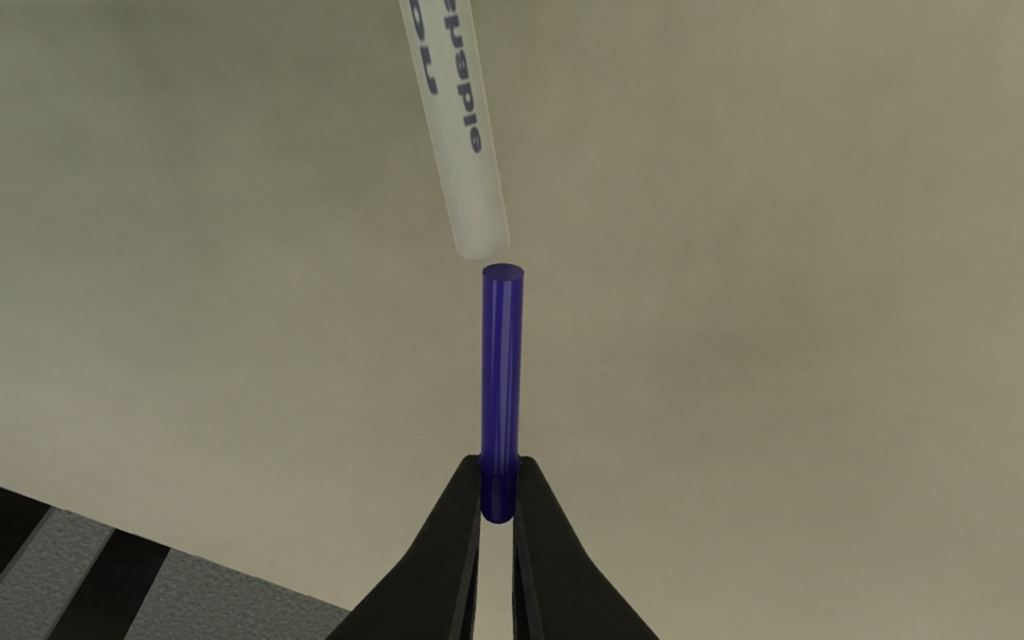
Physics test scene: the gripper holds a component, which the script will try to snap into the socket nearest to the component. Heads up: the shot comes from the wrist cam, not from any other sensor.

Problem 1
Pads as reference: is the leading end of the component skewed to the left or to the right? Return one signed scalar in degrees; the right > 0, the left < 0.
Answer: -1

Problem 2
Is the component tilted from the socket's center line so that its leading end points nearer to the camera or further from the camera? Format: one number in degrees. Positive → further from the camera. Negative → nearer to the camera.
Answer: 4

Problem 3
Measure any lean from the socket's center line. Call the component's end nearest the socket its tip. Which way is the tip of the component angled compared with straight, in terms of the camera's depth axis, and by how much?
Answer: Away from the camera, 4°

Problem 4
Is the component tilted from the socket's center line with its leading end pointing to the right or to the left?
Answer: Right

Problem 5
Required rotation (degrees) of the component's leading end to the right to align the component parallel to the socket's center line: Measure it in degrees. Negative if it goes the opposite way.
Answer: -11

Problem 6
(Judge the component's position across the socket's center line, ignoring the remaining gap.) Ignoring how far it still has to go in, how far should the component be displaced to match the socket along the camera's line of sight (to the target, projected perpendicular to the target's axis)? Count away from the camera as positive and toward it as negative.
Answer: +6.7 mm

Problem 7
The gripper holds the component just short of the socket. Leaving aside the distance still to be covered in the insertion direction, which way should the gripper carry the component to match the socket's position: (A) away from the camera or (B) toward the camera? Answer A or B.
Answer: A
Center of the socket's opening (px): (483, 245)
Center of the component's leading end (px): (503, 272)
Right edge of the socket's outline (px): (505, 241)
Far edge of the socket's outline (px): (481, 235)
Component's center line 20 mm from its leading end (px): (500, 384)
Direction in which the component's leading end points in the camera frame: [0.03, -0.86, -0.50]
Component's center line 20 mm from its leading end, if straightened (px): (522, 376)
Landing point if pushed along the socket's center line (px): (501, 264)
